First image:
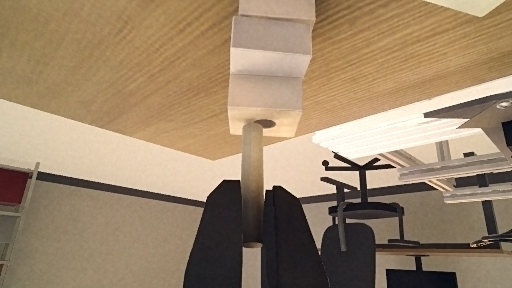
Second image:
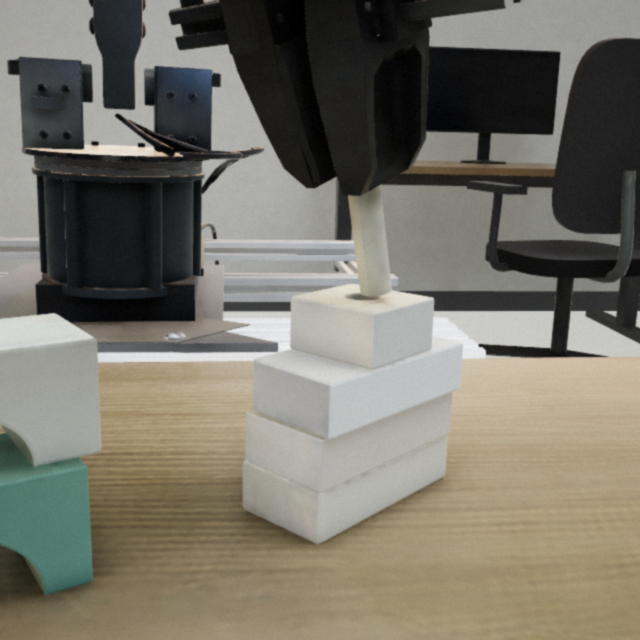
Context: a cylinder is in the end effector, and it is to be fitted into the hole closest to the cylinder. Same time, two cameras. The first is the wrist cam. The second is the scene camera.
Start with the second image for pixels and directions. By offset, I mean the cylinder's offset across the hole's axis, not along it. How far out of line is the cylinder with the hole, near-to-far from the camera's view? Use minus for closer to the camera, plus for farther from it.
-3.2 mm
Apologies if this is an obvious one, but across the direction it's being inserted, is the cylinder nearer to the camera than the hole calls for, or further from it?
nearer
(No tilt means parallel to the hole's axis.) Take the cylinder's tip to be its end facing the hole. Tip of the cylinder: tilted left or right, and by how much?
Right by 9°
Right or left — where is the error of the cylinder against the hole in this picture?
Right
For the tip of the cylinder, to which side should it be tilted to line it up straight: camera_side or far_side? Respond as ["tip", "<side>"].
["tip", "camera_side"]
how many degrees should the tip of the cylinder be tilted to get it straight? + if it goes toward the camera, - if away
+9°
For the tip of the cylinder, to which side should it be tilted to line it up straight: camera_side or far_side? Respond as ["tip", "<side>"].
["tip", "camera_side"]
